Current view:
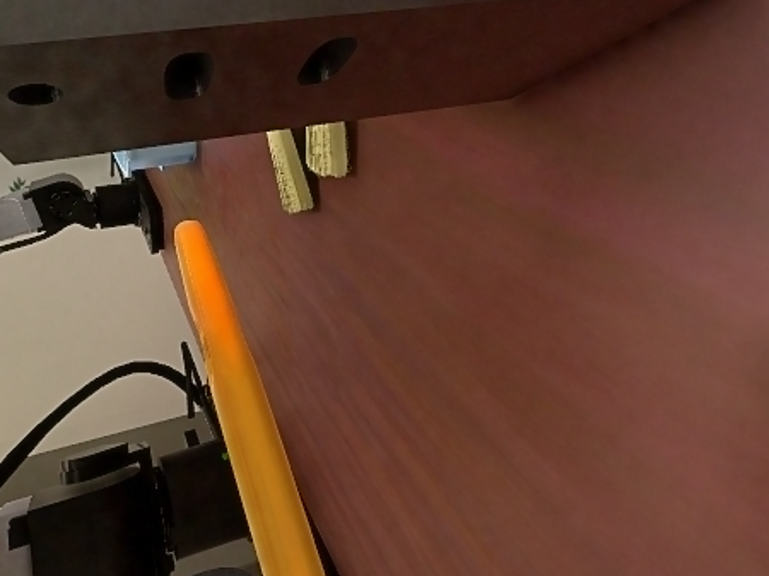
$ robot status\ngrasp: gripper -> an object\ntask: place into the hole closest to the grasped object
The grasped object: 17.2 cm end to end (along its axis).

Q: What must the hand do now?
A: Swing the object's tail end 7.0° left, pivoting on its leading end. Shift the object 4.2 mm right and 4.5 mm farther from the camera. Then guide it straight in.
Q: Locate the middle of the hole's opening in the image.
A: (188, 78)
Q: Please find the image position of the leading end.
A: (185, 221)
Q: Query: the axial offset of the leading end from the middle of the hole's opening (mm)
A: 22.8 mm
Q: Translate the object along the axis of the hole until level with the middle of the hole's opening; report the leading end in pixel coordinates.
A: (158, 70)
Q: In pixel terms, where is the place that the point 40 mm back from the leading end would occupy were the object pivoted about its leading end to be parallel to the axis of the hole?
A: (238, 525)
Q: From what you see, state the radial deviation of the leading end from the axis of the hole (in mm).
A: 6.2 mm
